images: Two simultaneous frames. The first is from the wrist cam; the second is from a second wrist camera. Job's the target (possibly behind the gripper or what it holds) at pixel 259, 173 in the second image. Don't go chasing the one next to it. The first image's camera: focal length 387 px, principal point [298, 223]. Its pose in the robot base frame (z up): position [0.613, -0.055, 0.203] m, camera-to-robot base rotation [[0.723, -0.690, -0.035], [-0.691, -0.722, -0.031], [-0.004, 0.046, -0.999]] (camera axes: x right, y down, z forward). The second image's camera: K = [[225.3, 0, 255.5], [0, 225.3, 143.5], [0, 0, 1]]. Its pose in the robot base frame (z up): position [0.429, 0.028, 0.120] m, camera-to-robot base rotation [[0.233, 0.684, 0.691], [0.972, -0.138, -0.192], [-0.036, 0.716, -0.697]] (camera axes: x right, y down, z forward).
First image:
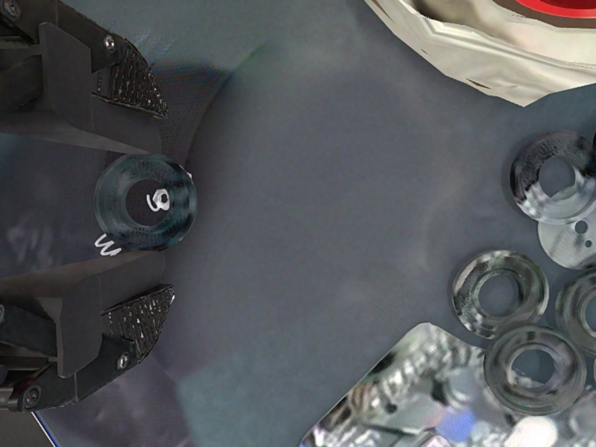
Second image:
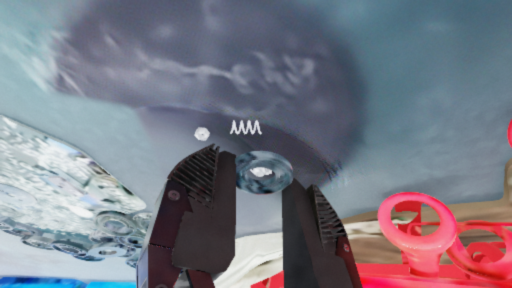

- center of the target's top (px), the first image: [162, 197]
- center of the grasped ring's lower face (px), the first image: [149, 202]
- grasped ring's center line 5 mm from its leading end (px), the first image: [145, 202]
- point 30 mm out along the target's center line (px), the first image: [136, 196]
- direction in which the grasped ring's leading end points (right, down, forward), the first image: [0.00, -0.04, 1.00]
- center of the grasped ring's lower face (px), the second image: [260, 171]
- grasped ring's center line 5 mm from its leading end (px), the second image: [260, 177]
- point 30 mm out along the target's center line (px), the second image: [258, 208]
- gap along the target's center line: 2.7 mm
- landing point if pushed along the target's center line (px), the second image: [260, 168]
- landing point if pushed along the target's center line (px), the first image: [151, 202]
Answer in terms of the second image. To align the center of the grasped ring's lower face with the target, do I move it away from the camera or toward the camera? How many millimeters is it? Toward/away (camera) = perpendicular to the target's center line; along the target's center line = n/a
away, 6.0 mm
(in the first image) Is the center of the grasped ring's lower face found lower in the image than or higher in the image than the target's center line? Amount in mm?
lower, 2.6 mm
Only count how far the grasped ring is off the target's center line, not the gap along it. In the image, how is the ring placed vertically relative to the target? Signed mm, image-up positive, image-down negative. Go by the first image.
-2.6 mm
